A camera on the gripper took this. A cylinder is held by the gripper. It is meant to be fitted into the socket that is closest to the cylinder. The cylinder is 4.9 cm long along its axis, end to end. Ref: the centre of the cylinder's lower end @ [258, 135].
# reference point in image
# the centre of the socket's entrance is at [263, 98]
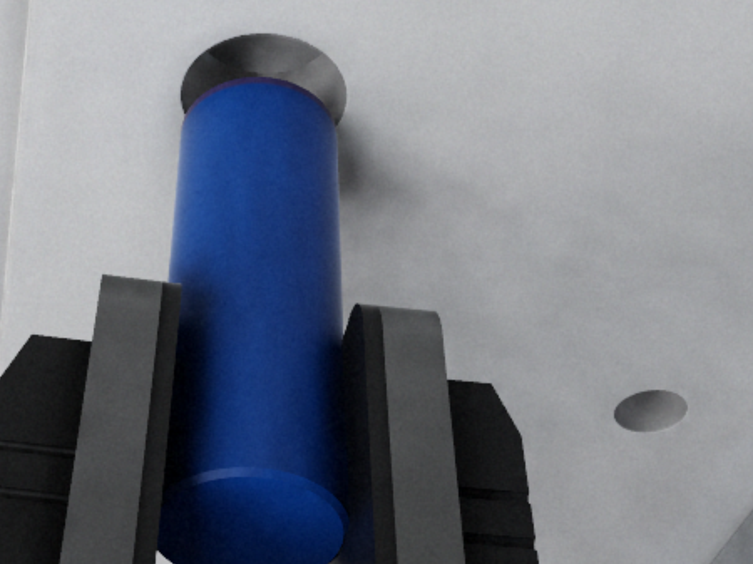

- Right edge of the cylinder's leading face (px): [336, 136]
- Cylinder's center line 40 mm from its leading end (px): [250, 444]
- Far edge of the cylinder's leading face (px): [257, 192]
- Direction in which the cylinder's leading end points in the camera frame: [0.02, -0.68, 0.73]
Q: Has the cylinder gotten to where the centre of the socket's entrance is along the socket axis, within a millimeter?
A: Yes
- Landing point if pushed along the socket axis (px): [258, 130]
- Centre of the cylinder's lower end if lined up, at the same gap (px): [263, 103]
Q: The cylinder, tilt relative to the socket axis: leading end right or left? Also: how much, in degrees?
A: 0°
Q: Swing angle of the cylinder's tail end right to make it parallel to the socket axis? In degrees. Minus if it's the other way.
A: 0
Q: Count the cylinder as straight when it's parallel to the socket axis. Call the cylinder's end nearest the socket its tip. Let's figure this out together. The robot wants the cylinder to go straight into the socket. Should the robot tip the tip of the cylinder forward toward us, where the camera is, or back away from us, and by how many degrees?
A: Forward toward us, 3 degrees.
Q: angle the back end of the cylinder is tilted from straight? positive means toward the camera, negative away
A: +3°
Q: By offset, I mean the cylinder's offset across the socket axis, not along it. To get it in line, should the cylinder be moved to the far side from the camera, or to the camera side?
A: To the camera side, 4 mm.
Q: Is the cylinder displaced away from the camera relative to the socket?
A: Yes
